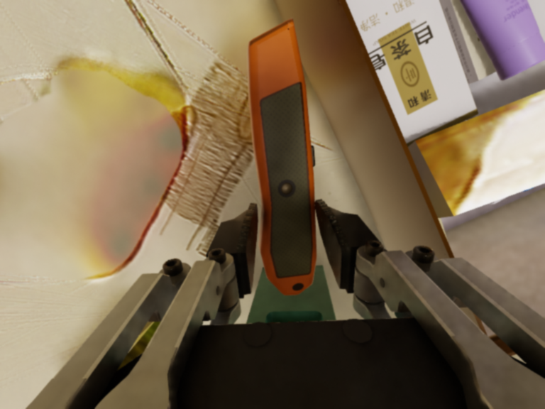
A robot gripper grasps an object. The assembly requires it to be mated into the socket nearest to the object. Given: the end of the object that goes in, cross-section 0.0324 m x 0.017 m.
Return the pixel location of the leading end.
(291, 289)
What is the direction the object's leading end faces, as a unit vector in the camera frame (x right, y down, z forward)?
[0.10, 0.95, 0.29]
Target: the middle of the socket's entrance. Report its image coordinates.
(293, 322)
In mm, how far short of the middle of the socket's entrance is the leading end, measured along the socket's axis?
19.6 mm
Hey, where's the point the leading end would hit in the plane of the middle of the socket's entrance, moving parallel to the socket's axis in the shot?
(293, 316)
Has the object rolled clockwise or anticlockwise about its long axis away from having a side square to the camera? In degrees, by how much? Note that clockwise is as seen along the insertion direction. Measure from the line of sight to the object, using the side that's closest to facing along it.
Anticlockwise, 11°
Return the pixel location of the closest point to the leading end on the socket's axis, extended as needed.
(291, 294)
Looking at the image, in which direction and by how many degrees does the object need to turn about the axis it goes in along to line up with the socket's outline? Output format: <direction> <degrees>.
clockwise 15
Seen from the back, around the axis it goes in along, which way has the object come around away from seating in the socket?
Counterclockwise
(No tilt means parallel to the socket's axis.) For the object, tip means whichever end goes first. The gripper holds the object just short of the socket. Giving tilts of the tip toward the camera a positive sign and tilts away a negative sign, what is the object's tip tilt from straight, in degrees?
-6°
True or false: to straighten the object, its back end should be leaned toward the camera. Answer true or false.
false
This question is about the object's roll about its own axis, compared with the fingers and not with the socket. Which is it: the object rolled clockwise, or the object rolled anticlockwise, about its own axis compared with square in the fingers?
Anticlockwise
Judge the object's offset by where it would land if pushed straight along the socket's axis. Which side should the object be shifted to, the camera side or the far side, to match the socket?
The camera side, 5.8 mm.
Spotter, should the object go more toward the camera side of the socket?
Yes
